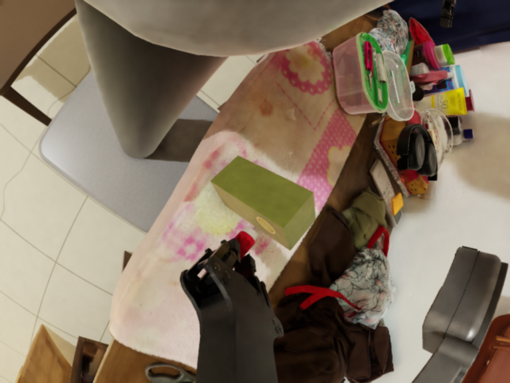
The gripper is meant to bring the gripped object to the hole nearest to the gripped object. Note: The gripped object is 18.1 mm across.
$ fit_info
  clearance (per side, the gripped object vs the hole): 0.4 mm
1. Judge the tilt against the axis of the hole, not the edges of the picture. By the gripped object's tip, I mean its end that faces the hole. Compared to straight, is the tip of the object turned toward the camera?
No
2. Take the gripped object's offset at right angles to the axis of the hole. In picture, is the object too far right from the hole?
No
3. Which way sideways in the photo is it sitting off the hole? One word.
left
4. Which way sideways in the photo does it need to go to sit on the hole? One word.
right
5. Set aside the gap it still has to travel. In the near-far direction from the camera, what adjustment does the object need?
Move it nearer the camera.
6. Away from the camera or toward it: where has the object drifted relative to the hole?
Away from it
